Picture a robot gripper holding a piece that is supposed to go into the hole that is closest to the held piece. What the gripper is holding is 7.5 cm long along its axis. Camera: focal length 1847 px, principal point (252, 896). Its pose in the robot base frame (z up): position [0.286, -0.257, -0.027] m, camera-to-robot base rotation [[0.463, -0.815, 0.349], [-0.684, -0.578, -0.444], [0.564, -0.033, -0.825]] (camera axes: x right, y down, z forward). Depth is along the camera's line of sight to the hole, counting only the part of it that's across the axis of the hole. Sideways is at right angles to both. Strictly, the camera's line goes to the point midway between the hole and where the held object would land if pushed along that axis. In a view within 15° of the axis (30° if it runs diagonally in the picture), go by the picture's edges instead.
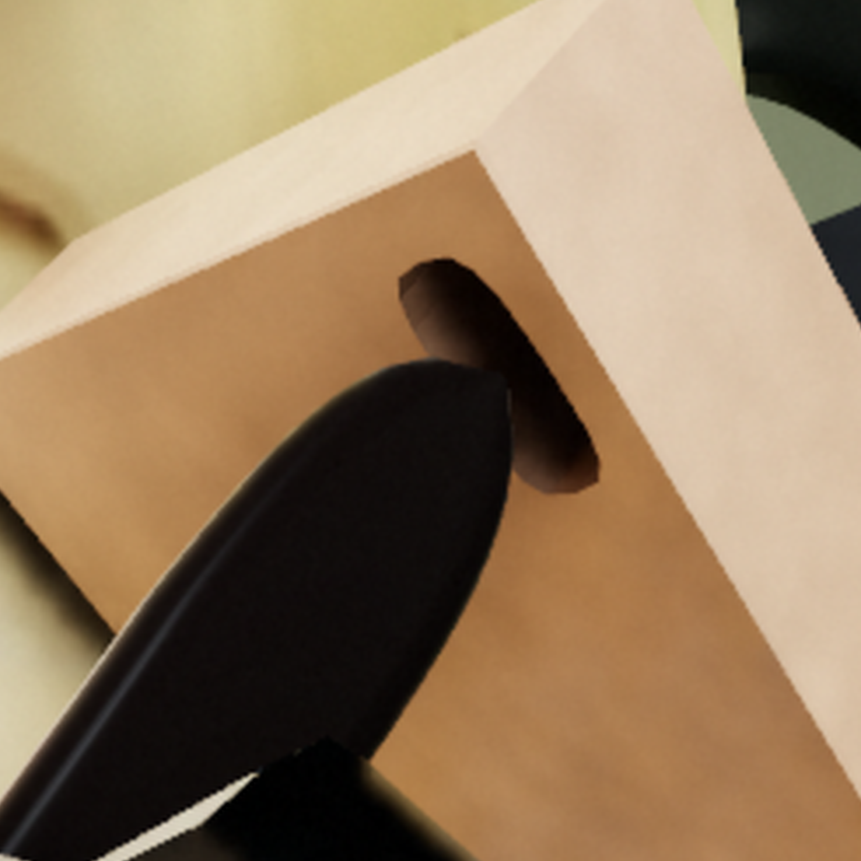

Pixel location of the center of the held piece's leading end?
(475, 390)

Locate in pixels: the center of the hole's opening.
(500, 381)

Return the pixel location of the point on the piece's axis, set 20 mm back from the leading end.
(294, 626)

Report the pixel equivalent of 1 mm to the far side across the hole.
10.7

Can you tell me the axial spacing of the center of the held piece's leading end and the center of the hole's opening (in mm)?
6

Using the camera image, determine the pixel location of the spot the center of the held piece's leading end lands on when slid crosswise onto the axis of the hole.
(447, 445)

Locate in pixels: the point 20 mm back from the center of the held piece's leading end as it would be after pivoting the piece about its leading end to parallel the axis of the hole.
(291, 612)

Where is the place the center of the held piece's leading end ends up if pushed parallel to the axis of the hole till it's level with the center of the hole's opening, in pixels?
(529, 325)

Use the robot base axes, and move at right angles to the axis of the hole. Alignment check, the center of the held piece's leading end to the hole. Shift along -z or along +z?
-z

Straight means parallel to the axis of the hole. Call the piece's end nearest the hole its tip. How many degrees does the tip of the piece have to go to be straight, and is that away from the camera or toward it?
3°, away from the camera

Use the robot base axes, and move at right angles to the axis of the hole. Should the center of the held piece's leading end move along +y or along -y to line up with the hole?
-y

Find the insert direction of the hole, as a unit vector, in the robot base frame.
[0.99, -0.14, 0.00]

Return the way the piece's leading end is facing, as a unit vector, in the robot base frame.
[0.99, -0.10, 0.03]

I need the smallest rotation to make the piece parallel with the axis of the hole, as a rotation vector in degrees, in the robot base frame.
[0, 2, -3]

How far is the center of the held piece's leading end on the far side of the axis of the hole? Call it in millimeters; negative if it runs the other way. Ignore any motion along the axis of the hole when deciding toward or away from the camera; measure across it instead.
-5

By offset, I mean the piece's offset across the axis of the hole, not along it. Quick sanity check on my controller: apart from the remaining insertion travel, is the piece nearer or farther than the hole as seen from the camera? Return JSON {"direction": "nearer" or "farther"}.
{"direction": "nearer"}

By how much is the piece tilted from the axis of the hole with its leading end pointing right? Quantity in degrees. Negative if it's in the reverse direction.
-2

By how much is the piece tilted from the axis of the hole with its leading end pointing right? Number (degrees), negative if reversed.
-2

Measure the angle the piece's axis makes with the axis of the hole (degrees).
3
